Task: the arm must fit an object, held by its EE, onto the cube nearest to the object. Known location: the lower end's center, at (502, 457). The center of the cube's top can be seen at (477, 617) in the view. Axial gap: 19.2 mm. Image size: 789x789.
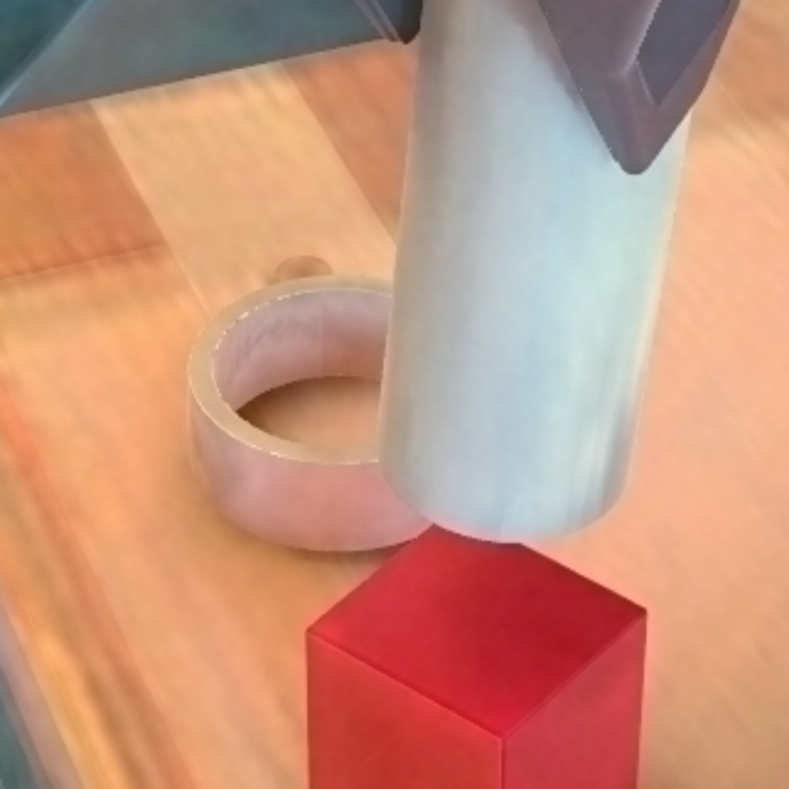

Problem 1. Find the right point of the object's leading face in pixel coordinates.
(630, 469)
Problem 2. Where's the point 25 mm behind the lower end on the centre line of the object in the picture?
(525, 289)
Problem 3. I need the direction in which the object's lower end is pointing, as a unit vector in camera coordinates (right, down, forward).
[-0.07, 0.75, 0.66]
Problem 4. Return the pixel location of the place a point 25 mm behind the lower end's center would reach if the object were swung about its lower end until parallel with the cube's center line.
(508, 281)
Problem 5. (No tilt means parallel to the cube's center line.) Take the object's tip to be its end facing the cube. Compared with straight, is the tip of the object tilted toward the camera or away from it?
The tip is tilted 3° away from the camera.
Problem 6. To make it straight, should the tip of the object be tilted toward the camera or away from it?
The tip should be tilted 3° toward the camera.
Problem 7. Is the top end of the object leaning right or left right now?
Right
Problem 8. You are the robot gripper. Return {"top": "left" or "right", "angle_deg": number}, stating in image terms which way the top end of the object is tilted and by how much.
{"top": "right", "angle_deg": 4}
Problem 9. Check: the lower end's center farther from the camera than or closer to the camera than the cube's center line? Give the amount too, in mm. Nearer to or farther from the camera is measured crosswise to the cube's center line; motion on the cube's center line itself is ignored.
6 mm farther
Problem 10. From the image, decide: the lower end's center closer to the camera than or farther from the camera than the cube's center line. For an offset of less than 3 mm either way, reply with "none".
Farther
